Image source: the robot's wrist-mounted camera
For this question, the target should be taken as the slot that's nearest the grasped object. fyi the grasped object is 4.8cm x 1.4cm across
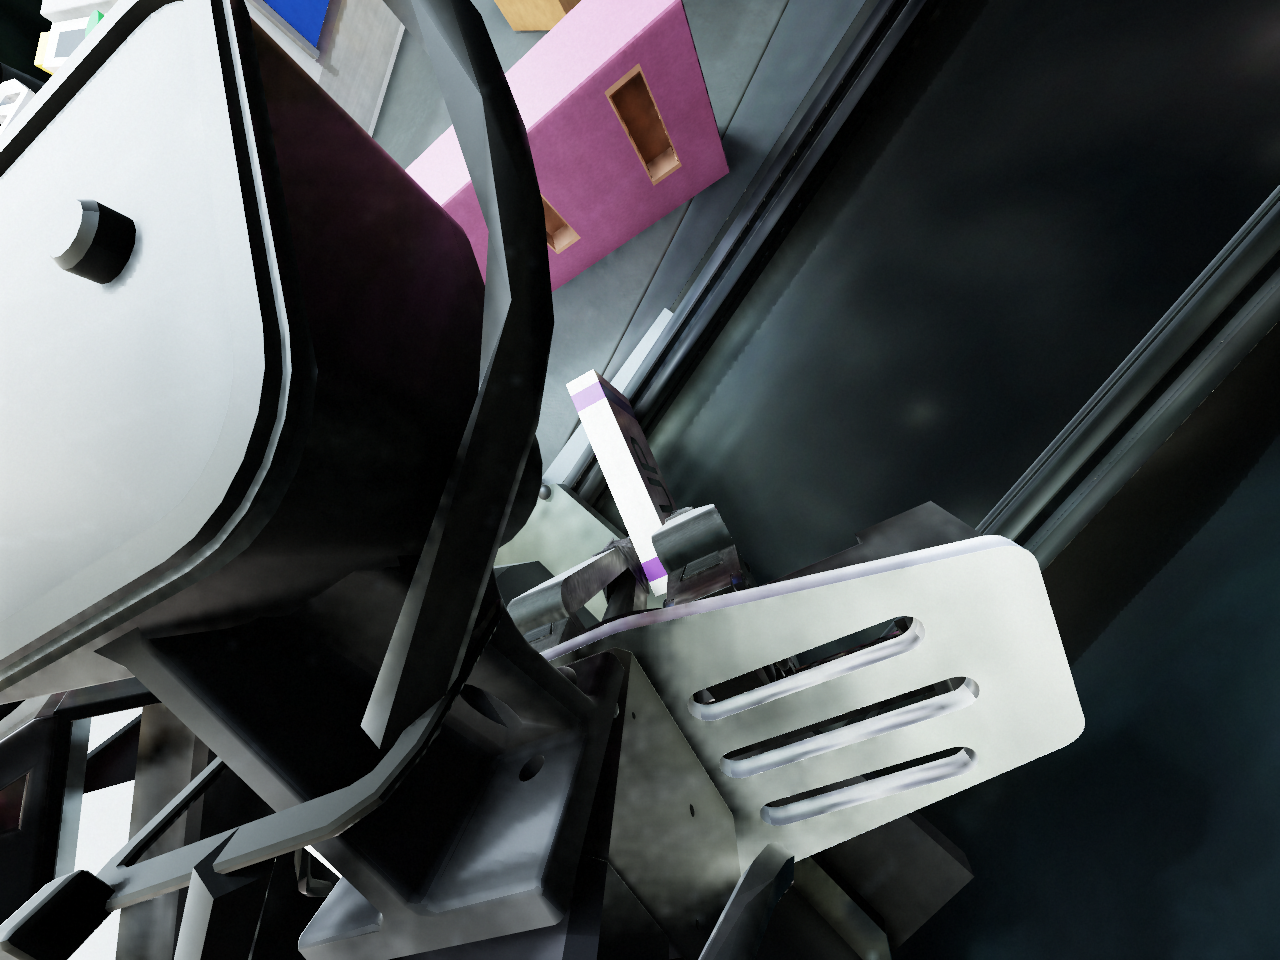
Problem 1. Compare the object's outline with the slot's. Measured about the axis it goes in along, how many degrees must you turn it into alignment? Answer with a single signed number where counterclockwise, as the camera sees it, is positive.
+8 degrees
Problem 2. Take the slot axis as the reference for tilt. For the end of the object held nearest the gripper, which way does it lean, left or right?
right
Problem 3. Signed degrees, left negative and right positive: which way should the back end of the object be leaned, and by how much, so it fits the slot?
-5°
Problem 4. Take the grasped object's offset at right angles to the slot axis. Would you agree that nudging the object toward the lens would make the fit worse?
No
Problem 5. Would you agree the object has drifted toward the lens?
No
